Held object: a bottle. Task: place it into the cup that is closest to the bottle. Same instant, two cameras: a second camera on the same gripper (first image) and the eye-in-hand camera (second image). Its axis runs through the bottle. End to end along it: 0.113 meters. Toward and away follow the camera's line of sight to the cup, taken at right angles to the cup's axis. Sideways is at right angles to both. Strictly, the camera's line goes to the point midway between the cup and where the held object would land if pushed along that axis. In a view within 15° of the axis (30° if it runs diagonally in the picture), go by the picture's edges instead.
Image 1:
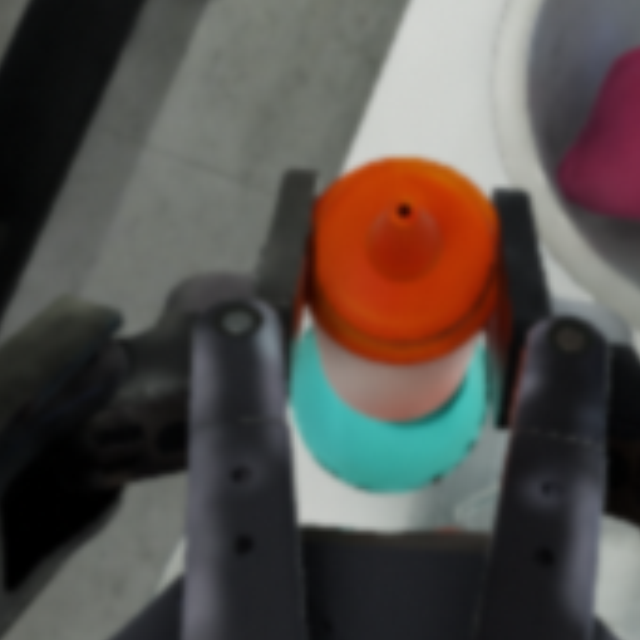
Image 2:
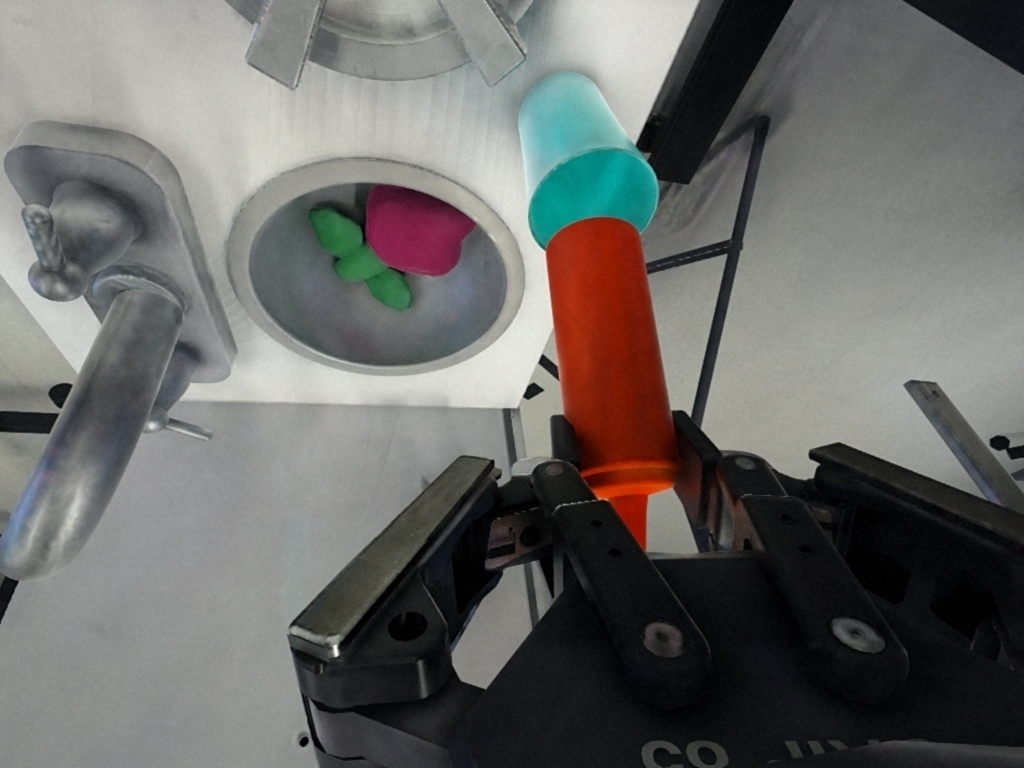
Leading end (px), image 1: (395, 342)
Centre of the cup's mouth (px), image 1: (389, 386)
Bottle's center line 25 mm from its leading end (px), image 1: (397, 322)
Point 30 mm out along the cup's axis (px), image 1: (378, 401)
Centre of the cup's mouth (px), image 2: (593, 211)
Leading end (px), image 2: (592, 246)
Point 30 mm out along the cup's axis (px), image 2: (612, 266)
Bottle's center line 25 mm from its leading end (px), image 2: (600, 304)
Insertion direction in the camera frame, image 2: [-0.12, -0.81, 0.57]
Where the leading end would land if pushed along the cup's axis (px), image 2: (588, 234)
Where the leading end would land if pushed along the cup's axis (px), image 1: (397, 340)
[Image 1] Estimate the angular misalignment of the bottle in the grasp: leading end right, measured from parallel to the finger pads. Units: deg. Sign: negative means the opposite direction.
2.1
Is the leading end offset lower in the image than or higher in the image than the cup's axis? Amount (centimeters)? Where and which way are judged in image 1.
1.04 cm higher
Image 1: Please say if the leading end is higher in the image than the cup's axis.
Yes
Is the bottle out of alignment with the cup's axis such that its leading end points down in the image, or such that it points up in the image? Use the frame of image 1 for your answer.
Down
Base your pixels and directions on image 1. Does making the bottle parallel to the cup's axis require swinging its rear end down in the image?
Yes
